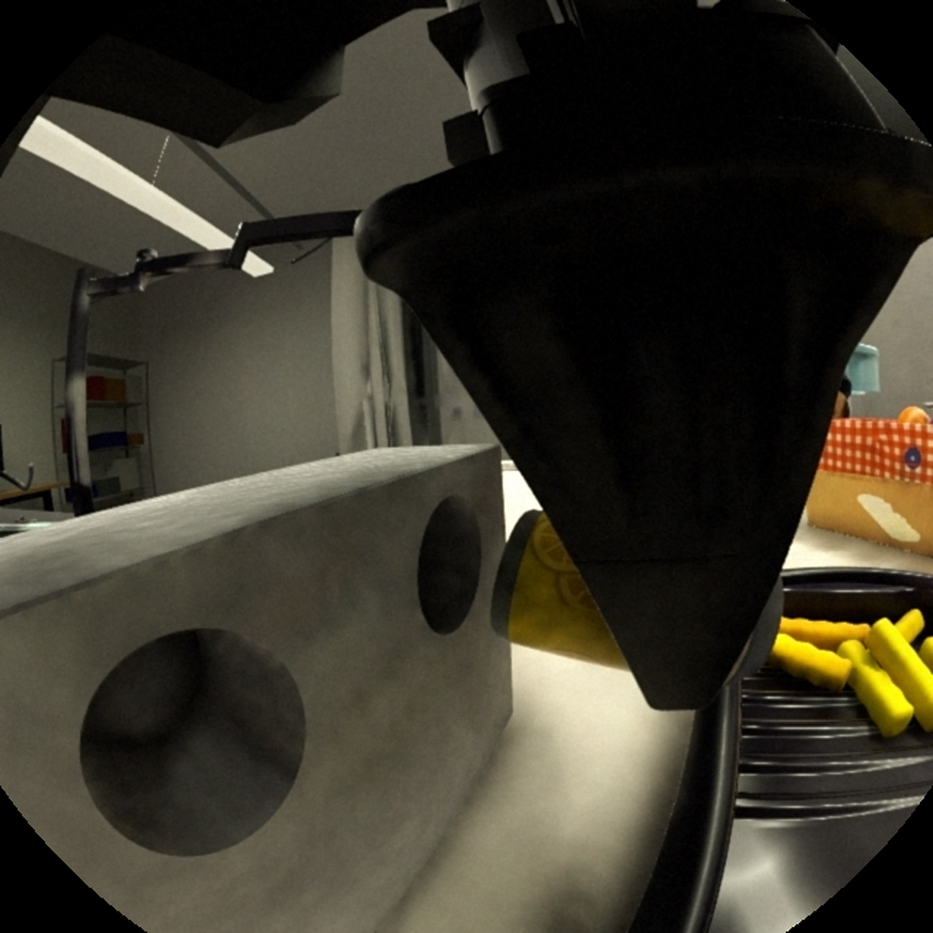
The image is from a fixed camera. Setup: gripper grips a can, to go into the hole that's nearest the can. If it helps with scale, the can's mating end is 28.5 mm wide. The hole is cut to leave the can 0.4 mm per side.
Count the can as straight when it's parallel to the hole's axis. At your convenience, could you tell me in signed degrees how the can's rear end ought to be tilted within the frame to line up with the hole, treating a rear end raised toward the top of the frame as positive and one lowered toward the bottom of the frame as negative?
+9°

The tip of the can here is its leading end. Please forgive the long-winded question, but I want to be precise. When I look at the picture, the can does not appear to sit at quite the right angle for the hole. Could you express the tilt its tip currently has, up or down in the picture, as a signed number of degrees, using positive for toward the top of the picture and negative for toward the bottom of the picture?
+9°

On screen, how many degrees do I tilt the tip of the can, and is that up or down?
9°, down

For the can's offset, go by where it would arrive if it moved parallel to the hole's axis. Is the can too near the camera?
No

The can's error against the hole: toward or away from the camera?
Away

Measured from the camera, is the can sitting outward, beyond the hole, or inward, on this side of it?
Outward

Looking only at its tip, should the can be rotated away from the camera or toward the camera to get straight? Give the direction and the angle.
Away from the camera, 3°
